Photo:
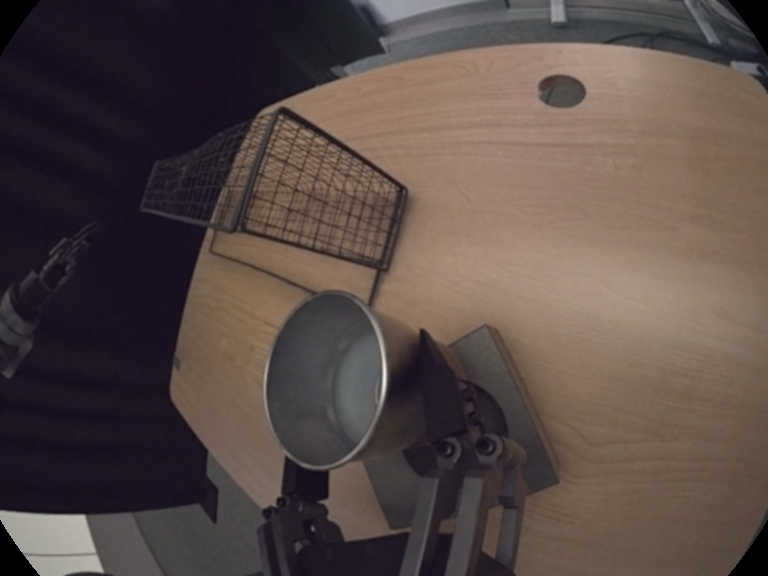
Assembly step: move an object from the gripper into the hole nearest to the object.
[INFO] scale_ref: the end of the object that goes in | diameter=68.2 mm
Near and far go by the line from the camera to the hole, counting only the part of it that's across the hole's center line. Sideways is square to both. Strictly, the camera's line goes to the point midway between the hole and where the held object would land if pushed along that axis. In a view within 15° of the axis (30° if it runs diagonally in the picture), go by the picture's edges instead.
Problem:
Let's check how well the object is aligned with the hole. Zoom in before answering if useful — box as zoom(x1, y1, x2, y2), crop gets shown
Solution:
zoom(230, 240, 540, 550)
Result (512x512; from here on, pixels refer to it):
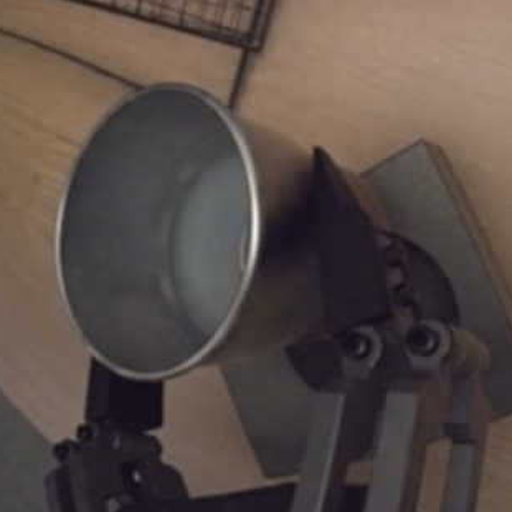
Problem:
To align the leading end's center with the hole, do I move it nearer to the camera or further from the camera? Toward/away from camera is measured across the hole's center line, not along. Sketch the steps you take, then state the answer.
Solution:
Leading end at (308, 250), hole at (363, 323)
Gap along the axis ≈ 6.8 mm
Pushed straight in, it lands at (315, 249)
Its miss has a component of 19.2 px further from the camera
Scale that way ≈ 2.44 px/mm
Offset = 19.2 / 2.44 = 7.9 mm
=> nearer
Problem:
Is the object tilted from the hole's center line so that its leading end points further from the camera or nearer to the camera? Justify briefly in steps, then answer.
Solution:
Leading end at (308, 250)
50 mm back along its center line: (221, 240)
If it were straight, that would be at (234, 261)
The difference has a component of 7.0 px further from the camera
At about 2.83 px/mm, that's 7.0 / 2.83 = 2.5 mm
Its tail end leans asin(2.5 / 50) = 3° that way, so its leading end points nearer to the camera
=> nearer
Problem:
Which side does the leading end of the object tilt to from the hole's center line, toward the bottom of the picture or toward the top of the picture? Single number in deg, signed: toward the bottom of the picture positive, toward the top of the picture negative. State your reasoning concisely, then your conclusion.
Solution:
Leading end at (308, 250)
50 mm back along its center line: (221, 240)
If it were straight, that would be at (234, 261)
The difference has a component of 25.1 px toward the top of the picture
At about 3.33 px/mm, that's 25.1 / 3.33 = 7.5 mm
Its tail end leans asin(7.5 / 50) = 9° that way, so its leading end points toward the bottom of the picture
=> 9
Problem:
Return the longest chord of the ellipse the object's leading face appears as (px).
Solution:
178
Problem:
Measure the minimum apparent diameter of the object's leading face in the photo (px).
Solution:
155
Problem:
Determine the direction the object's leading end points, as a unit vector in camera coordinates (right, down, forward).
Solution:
[0.60, 0.32, 0.73]
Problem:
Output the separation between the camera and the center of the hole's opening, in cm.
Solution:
19.8 cm
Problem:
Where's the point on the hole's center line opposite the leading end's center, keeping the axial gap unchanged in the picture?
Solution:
(357, 327)
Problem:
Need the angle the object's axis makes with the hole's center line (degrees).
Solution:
9
